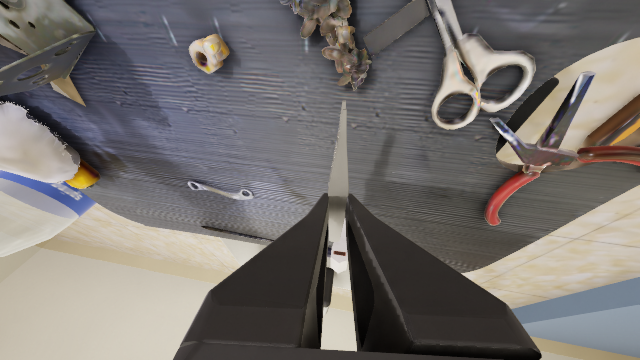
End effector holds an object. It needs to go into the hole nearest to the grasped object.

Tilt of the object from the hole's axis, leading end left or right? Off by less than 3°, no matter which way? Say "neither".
neither

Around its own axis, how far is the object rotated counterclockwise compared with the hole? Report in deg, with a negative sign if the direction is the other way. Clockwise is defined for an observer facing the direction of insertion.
7

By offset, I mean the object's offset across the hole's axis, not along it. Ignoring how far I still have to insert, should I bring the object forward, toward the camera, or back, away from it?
I should bring it back.

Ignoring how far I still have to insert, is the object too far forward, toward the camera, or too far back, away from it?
It's too far forward.
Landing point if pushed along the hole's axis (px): [333, 255]
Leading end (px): [334, 240]
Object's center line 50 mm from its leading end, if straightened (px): [335, 202]
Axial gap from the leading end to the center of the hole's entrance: 29.9 mm
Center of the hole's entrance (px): [339, 253]
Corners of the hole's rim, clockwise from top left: [334, 250], [345, 252], [345, 255], [334, 254]

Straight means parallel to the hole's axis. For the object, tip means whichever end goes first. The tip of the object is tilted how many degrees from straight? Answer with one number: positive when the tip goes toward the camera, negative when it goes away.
-5°
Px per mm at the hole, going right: 1.1
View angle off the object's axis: 21°
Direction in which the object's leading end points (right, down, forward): [0.03, 0.62, 0.78]
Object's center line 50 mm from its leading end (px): [336, 208]
